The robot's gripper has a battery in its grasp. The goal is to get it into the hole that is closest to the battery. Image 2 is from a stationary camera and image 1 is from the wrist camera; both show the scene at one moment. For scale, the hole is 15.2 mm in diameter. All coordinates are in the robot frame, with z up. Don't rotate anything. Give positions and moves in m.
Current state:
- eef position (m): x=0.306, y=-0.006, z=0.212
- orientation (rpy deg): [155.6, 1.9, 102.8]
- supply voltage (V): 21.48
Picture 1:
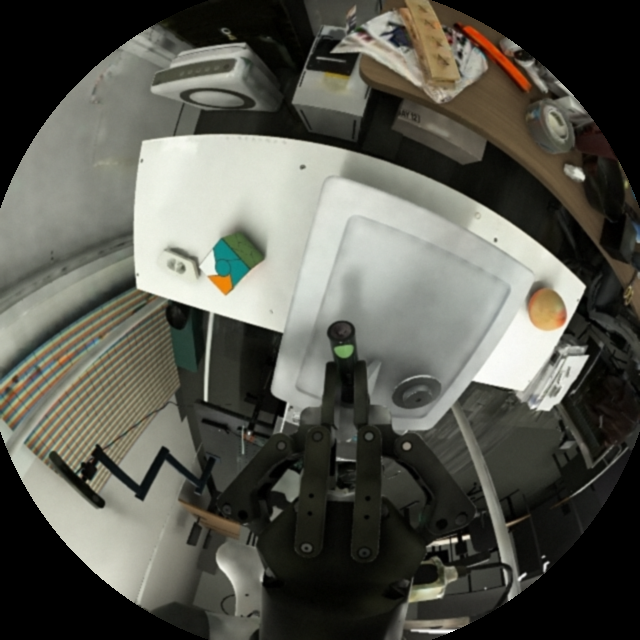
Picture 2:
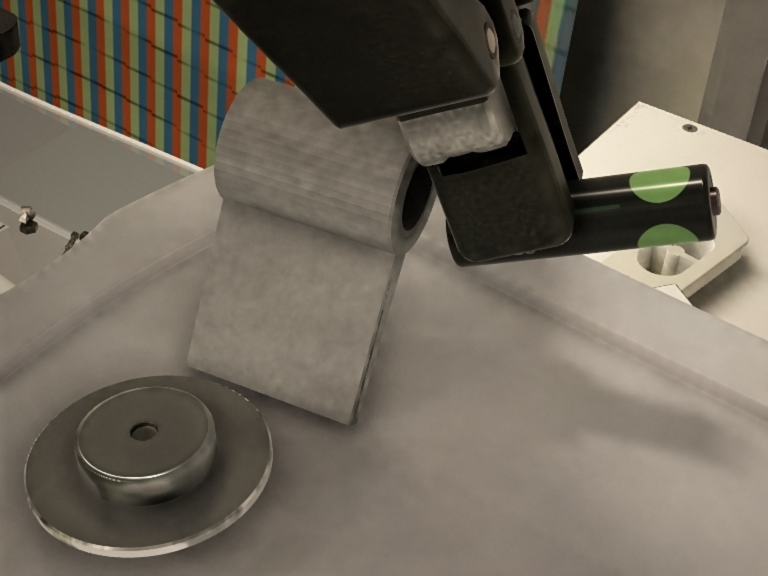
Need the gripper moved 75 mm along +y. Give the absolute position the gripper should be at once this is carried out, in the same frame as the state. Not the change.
x=0.306, y=0.069, z=0.212
